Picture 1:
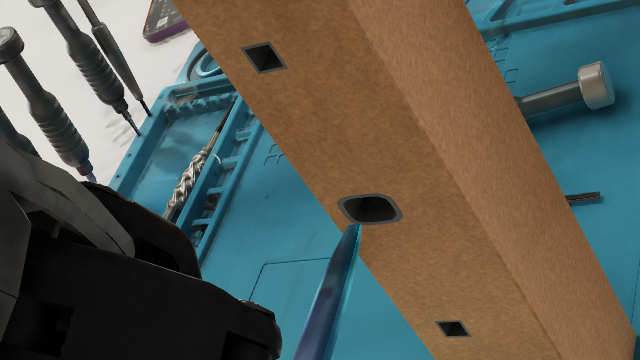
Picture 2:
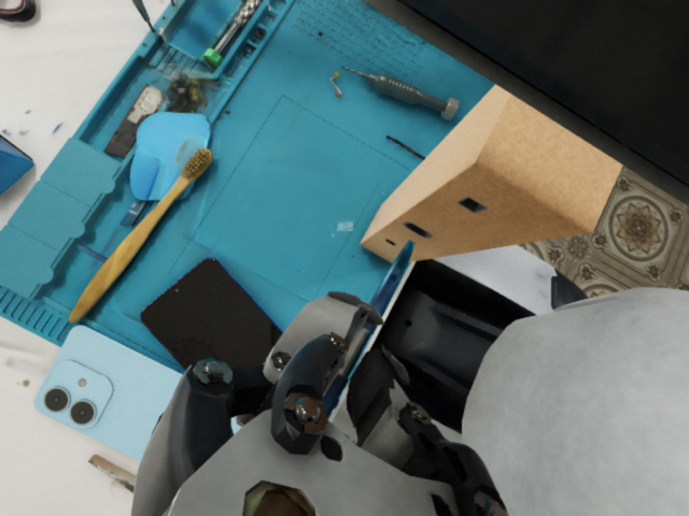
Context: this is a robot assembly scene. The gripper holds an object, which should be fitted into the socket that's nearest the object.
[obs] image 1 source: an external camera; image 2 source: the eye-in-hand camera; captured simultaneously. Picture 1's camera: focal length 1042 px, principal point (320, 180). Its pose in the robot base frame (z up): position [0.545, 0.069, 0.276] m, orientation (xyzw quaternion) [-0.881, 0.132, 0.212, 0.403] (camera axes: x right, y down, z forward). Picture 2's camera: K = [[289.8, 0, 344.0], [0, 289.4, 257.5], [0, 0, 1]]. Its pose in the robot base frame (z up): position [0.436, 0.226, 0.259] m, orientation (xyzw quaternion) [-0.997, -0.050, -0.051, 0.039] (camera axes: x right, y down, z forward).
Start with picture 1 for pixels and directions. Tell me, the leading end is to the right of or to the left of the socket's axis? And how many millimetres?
2 mm left
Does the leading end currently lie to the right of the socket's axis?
no
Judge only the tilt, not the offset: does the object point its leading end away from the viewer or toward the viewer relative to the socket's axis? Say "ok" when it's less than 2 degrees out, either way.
ok
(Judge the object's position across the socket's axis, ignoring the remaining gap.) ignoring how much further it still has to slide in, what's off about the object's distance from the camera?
it's too close
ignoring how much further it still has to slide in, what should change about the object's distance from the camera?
make it farther
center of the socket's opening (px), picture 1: (369, 209)
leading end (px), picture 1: (355, 225)
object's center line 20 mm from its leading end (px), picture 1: (332, 296)
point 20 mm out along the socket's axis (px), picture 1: (346, 276)
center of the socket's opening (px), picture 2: (417, 230)
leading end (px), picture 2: (412, 241)
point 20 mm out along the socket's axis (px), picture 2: (399, 264)
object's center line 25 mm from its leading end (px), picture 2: (388, 285)
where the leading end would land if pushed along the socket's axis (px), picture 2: (418, 228)
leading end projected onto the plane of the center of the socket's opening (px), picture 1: (363, 202)
